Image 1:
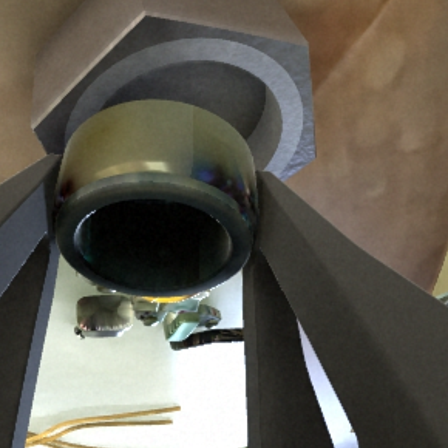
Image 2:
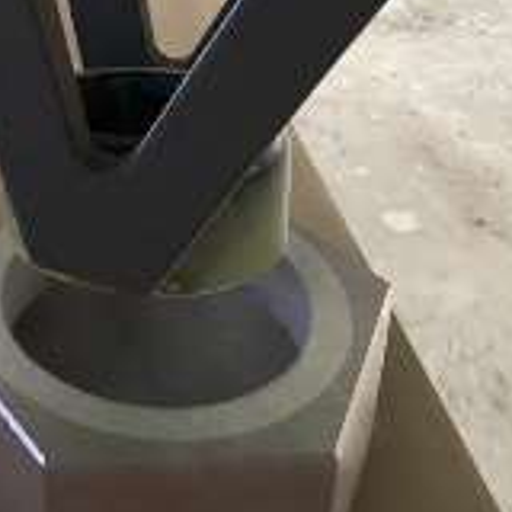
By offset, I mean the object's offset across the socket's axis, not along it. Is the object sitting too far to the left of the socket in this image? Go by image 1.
Yes

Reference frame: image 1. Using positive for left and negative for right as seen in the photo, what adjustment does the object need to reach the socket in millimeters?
-6.5 mm

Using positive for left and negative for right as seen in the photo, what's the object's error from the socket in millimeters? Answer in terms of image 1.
+6.5 mm

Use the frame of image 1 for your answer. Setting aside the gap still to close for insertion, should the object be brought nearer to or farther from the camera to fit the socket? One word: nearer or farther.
nearer

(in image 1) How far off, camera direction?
0.8 mm too far from the camera.

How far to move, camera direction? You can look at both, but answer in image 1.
0.8 mm toward the camera.

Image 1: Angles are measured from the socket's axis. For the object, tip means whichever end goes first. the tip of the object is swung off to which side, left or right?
right

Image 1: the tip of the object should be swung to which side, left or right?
left
